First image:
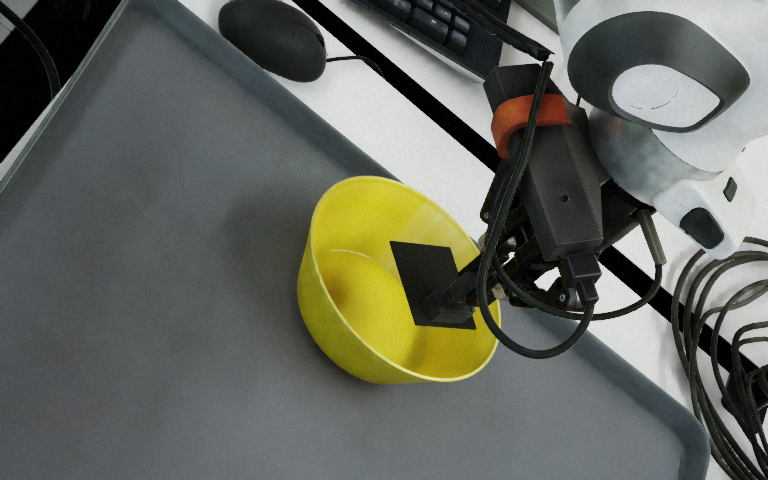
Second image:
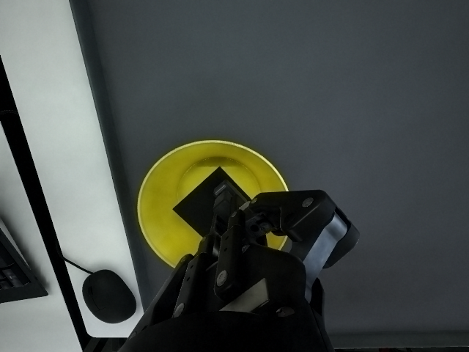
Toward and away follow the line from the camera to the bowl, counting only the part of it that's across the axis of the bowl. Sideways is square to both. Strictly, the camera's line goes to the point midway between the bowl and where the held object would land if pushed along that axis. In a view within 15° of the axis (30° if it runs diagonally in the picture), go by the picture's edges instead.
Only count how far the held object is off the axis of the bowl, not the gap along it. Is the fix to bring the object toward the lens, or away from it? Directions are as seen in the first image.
Toward the lens, 2 mm.

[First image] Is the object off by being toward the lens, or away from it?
Away from the lens, 2 mm.

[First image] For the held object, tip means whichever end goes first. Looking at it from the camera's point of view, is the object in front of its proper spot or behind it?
behind

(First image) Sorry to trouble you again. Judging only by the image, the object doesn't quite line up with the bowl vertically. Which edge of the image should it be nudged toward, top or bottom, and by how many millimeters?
Top, 17 mm
